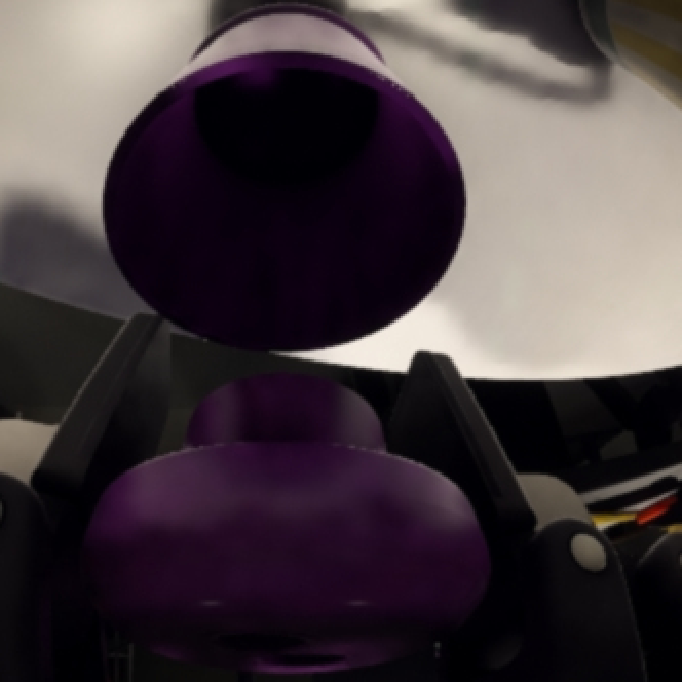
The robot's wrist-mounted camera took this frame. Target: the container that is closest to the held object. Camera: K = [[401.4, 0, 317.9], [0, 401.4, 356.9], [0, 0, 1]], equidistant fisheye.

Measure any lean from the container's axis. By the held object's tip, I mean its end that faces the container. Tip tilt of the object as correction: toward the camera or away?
As correction, the tip should be tilted 15° toward the camera.
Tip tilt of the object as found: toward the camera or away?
As found, the tip is tilted 15° away from the camera.
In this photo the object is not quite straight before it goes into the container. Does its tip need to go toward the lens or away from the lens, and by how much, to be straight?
Toward the lens, 15°
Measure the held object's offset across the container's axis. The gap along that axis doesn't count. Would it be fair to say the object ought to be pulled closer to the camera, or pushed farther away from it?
pulled
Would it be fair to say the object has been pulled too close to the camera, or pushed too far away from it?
pushed
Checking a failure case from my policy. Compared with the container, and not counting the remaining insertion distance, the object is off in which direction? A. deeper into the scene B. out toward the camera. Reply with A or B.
A
